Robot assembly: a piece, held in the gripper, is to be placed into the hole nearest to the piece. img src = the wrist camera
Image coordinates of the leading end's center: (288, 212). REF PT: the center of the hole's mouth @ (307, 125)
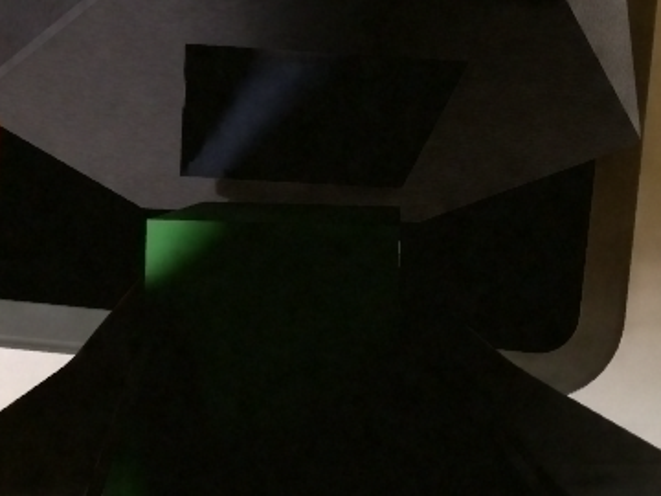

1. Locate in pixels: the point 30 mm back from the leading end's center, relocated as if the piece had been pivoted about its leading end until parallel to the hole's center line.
(281, 483)
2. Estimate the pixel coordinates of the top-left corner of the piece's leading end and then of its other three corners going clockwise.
(146, 219), (203, 201), (400, 206), (399, 226)
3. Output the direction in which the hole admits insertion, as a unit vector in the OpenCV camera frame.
[0.02, -0.90, 0.43]
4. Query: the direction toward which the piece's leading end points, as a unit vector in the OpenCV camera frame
[0.02, -1.00, 0.07]
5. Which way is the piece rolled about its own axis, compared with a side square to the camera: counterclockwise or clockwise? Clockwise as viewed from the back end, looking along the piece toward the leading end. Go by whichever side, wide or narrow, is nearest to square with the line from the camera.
counterclockwise
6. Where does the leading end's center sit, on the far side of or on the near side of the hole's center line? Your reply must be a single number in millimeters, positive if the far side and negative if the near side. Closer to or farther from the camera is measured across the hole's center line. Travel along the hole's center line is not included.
+4
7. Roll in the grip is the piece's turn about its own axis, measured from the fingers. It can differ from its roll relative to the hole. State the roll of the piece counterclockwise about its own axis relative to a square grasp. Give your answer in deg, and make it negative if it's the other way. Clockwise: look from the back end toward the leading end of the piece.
+9
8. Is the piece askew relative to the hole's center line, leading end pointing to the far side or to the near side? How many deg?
near side, 22°
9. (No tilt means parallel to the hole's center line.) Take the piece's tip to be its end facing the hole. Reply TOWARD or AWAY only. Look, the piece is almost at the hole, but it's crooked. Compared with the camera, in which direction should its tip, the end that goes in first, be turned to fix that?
AWAY
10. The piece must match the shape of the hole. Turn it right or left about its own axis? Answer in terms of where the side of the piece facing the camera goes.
right
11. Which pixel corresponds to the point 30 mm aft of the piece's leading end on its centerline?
(282, 475)
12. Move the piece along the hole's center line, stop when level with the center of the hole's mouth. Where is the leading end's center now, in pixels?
(290, 137)
